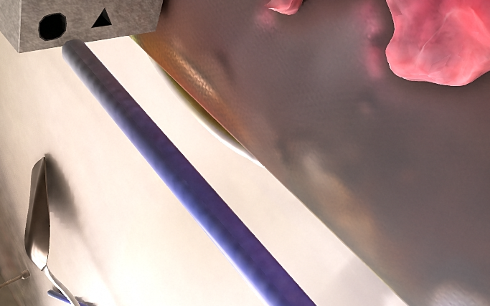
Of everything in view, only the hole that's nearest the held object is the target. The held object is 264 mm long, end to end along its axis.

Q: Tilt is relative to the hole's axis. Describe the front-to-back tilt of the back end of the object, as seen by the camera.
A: Leaning toward the camera
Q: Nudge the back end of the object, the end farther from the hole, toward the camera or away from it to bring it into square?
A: Away from it
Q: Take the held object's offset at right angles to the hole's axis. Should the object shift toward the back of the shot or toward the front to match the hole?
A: Toward the front
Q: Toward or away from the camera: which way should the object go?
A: Toward the camera
